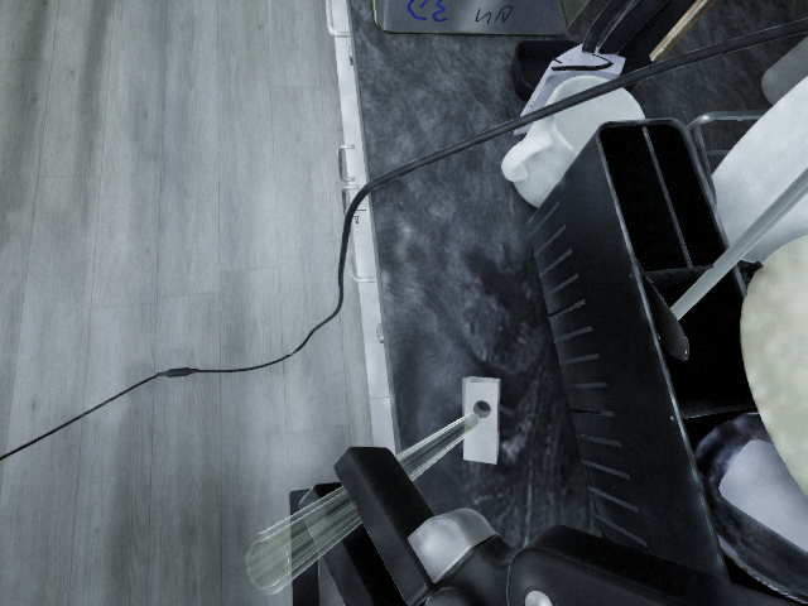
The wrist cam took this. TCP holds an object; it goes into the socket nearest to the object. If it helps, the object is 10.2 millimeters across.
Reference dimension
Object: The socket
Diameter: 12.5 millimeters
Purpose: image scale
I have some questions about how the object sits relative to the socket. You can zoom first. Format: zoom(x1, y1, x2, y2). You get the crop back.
zoom(430, 370, 560, 500)
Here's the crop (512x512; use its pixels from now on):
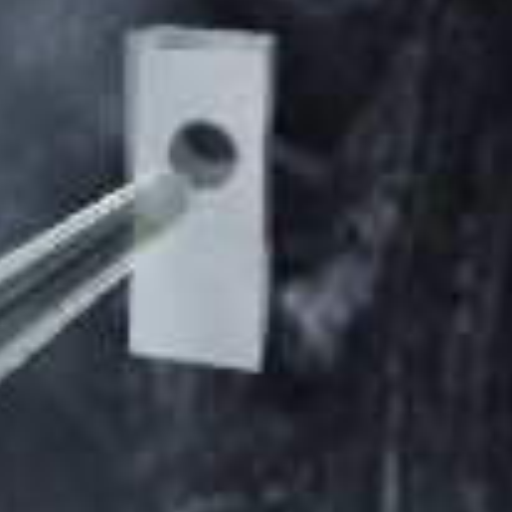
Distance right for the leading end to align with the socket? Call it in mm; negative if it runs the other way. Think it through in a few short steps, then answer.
Leading end at (170, 196), socket at (202, 155)
Gap along the axis ≈ 10.2 mm
Pushed straight in, it lands at (176, 185)
Its miss has a component of 26.7 px left
Scale that way ≈ 5.57 px/mm
Offset = 26.7 / 5.57 = 4.8 mm
=> 4.8
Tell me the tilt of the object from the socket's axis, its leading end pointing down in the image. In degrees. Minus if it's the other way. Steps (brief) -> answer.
Leading end at (170, 196)
50 mm back along its center line: (106, 240)
If it were straight, that would be at (130, 267)
The difference has a component of 24.7 px up in the image
At about 7.11 px/mm, that's 24.7 / 7.11 = 3.5 mm
Its back end leans asin(3.5 / 50) = 4° that way, so its leading end points down in the image
=> 4
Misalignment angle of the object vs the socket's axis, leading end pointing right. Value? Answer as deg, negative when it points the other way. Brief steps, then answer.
Leading end at (170, 196)
50 mm back along its center line: (106, 240)
If it were straight, that would be at (130, 267)
The difference has a component of 23.8 px left
At about 6.94 px/mm, that's 23.8 / 6.94 = 3.4 mm
Its back end leans asin(3.4 / 50) = 4° that way, so its leading end points right
=> 4
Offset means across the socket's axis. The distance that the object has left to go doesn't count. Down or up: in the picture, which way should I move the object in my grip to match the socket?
up
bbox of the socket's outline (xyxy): [167, 120, 237, 190]
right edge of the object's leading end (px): (199, 198)
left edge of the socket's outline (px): (167, 153)
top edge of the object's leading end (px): (169, 166)
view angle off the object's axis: 13°
